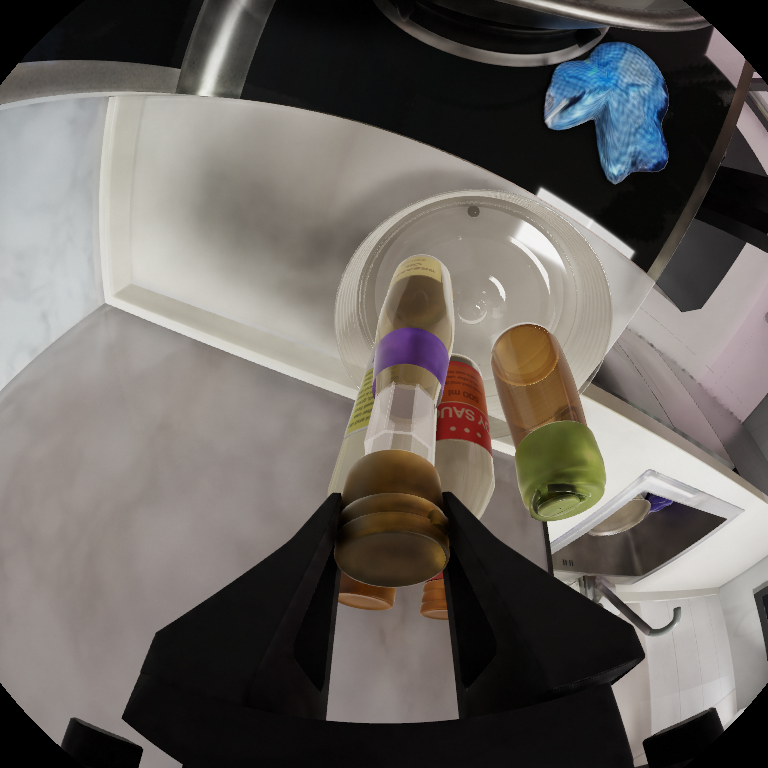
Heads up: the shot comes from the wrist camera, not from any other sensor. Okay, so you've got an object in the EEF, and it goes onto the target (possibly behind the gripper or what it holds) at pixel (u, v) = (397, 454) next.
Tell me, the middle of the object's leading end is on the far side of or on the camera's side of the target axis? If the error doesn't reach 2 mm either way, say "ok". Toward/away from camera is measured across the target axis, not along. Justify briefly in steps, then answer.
Leading end at x=392, y=484, target at x=397, y=454
Gap along the axis ≈ 17.3 mm
Pushed straight on, it lands at x=398, y=449
Its miss has a component of 5.3 px towards the camera
Scale that way ≈ 1.64 px/mm
Offset = 5.3 / 1.64 = 3.2 mm
Answer: Camera's side
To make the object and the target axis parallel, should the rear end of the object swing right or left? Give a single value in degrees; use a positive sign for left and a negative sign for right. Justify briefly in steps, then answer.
Leading end at x=392, y=484
30 mm back along its center line: x=391, y=554
If it were straight, that would be at x=379, y=561
The difference has a component of 10.5 px right
At about 3.36 px/mm, that's 10.5 / 3.36 = 3.1 mm
Its rear end leans asin(3.1 / 30) = 6° that way, so its leading end points left
Answer: +6
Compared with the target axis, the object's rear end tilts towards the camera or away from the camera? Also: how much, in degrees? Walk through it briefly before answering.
If it were straight, the object would be seen about 55° from end-on
It's seen about 44° from end-on
Its rear end leans 55 - 44 = 11° towards the camera, so its leading end points away from the camera
Answer: Towards, 11 degrees
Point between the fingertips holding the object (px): x=391, y=506
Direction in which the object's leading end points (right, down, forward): [0.02, -0.46, 0.89]
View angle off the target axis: 50 degrees
